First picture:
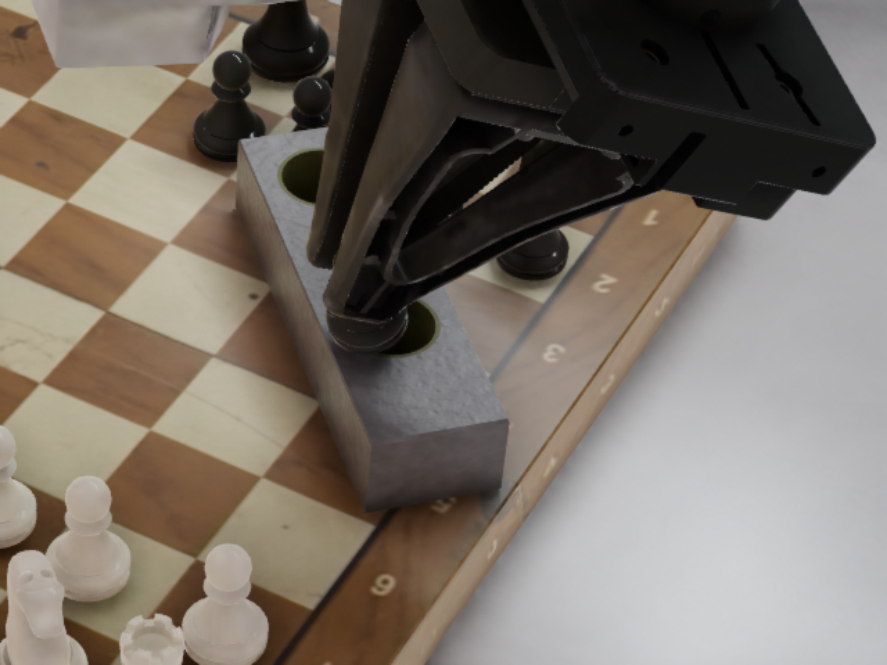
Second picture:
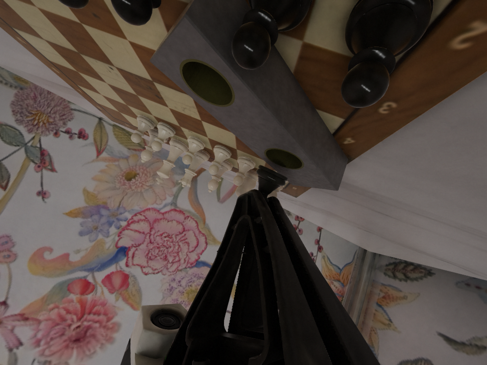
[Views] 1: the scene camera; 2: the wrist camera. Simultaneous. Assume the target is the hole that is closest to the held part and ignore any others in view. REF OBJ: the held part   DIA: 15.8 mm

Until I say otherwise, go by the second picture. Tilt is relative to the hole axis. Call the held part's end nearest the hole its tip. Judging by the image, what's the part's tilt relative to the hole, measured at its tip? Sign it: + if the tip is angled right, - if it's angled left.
4°
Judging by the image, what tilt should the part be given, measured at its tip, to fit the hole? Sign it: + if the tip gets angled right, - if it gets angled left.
-4°
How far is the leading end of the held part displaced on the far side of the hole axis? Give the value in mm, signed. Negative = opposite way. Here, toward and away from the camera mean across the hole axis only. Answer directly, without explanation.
7
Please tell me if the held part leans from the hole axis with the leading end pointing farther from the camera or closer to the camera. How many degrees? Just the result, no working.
Closer, 18 degrees
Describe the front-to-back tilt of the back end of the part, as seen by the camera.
Leaning away from the camera
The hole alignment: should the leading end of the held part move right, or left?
Right
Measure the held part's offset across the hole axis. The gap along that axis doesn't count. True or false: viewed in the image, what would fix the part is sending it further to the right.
True
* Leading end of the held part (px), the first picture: (368, 321)
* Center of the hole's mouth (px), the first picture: (391, 324)
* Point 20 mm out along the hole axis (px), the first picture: (398, 248)
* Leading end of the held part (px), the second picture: (273, 171)
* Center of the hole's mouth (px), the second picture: (283, 159)
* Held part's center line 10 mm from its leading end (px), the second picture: (264, 189)
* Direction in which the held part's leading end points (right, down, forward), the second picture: [0.43, -0.90, -0.09]
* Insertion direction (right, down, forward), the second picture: [0.40, -0.89, 0.22]
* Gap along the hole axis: 5 mm
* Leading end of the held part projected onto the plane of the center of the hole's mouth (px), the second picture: (277, 162)
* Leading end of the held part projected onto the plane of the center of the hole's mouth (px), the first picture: (366, 339)
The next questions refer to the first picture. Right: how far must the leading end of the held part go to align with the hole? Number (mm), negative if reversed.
5
